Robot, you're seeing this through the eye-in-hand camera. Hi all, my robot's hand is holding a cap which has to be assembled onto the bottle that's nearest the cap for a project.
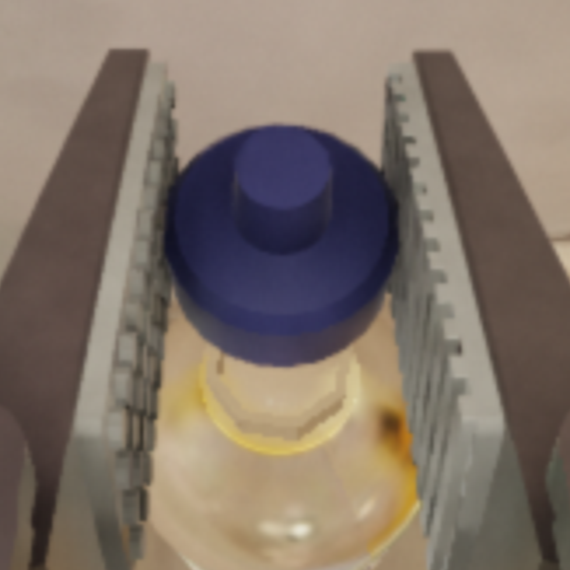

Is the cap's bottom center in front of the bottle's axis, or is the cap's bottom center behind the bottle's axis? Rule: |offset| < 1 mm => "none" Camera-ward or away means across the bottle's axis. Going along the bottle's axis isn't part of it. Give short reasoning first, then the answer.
Bottom at (280, 263), bottle at (279, 358)
Gap along the axis ≈ 22.8 mm
Pushed straight on, it lands at (281, 332)
Its miss has a component of 25.7 px away from the viewer
Scale that way ≈ 7.0 px/mm
Offset = 25.7 / 7.0 = 3.7 mm
Answer: behind
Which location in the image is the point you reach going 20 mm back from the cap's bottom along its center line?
(282, 176)
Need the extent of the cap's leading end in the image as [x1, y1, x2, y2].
[170, 168, 390, 367]
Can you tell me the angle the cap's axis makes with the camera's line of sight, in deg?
24°
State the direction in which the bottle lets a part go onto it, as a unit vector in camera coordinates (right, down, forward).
[-0.02, 0.61, 0.79]
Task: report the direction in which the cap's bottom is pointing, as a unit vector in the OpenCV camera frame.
[-0.03, 0.62, 0.79]
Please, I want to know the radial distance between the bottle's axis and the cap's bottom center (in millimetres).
3.7 mm
